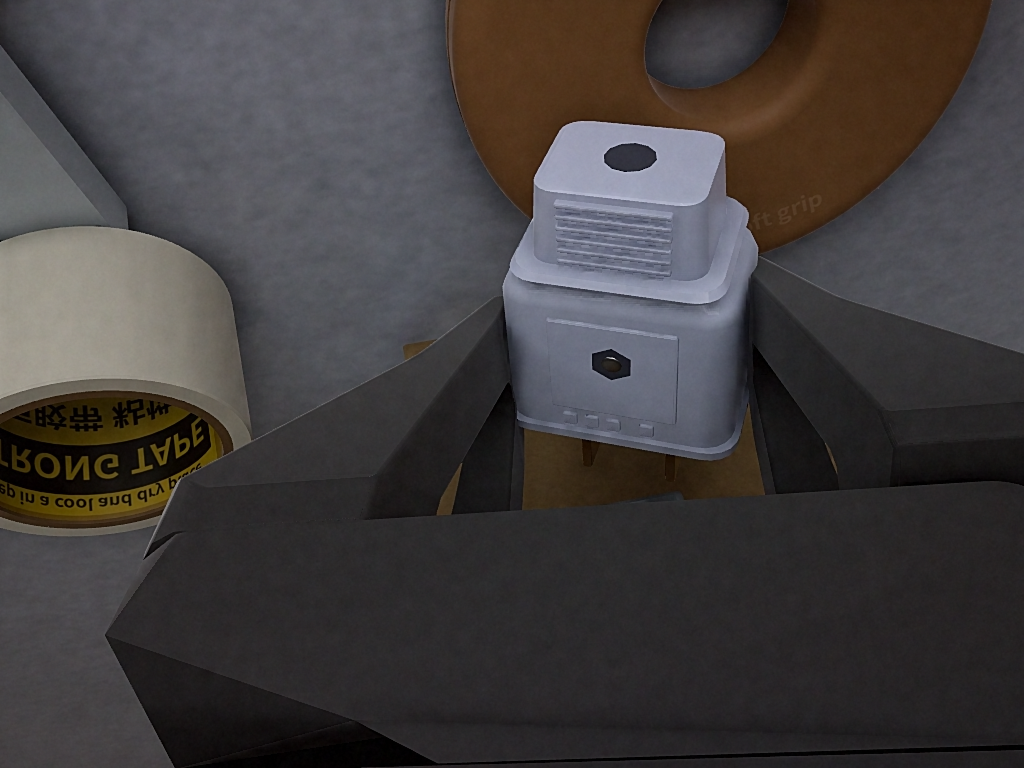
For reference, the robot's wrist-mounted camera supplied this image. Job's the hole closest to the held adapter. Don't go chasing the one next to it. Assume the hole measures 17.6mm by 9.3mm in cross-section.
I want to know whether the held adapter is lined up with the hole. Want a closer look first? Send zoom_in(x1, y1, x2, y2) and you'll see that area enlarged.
zoom_in(370, 80, 930, 640)
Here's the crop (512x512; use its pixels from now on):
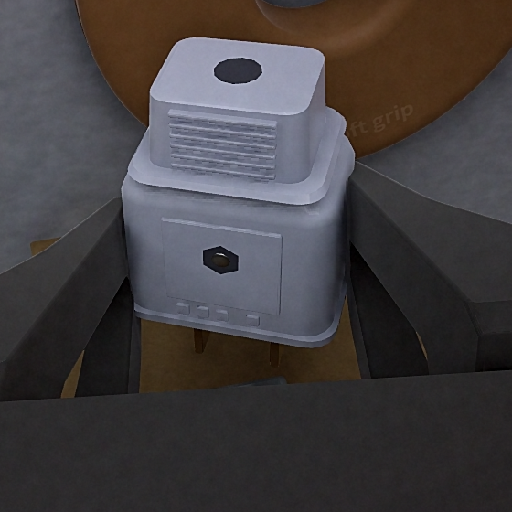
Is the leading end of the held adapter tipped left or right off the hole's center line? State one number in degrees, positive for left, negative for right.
-1
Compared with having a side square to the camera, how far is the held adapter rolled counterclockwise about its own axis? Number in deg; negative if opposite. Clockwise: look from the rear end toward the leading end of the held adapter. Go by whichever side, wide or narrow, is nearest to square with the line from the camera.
-14
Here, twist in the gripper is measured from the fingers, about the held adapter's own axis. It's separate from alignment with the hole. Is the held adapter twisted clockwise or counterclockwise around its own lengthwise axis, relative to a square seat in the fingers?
Clockwise
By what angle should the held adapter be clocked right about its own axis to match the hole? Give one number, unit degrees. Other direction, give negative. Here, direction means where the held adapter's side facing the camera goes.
+29
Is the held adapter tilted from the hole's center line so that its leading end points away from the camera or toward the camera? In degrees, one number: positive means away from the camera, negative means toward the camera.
+2
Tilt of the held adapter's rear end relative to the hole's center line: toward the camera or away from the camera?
Toward
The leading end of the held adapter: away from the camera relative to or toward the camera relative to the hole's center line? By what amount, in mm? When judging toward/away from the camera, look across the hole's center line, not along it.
3.2 mm away
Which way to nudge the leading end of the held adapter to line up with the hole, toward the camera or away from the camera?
Toward
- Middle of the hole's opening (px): (238, 406)
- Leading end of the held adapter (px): (240, 348)
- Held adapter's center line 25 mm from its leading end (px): (239, 238)
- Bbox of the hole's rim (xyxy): [183, 378, 294, 436]
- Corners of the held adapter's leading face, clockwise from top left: (203, 327), (285, 342), (278, 369), (194, 353)
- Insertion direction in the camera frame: [0.07, 0.74, 0.67]
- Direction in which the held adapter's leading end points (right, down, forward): [0.08, 0.72, 0.68]
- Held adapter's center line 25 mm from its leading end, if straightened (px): (241, 235)
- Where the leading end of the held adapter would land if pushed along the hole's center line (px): (239, 393)
